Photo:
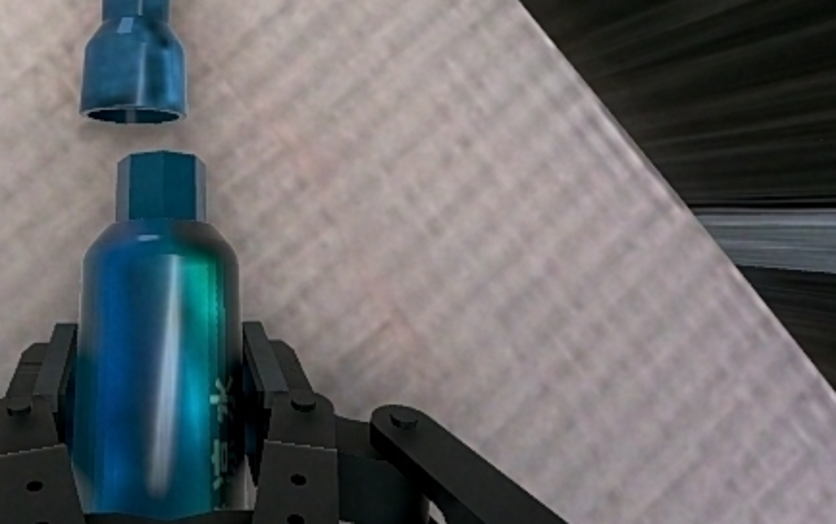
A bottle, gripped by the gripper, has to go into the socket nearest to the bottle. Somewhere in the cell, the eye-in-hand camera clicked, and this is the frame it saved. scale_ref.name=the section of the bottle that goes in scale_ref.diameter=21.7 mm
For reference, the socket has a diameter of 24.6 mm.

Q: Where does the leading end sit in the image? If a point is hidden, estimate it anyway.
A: [161, 163]

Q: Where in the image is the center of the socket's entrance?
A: [133, 116]

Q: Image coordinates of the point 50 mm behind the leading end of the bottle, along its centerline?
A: [159, 363]

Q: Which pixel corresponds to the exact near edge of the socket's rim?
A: [132, 108]

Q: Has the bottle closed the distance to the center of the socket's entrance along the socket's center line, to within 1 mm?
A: no

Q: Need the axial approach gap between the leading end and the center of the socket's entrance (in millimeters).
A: 12.5 mm

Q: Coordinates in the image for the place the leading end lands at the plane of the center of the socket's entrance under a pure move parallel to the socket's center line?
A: [162, 117]

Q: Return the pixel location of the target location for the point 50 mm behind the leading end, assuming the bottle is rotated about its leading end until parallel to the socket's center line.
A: [158, 359]

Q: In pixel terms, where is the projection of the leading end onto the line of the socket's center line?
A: [132, 163]

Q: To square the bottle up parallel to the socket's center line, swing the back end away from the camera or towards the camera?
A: away
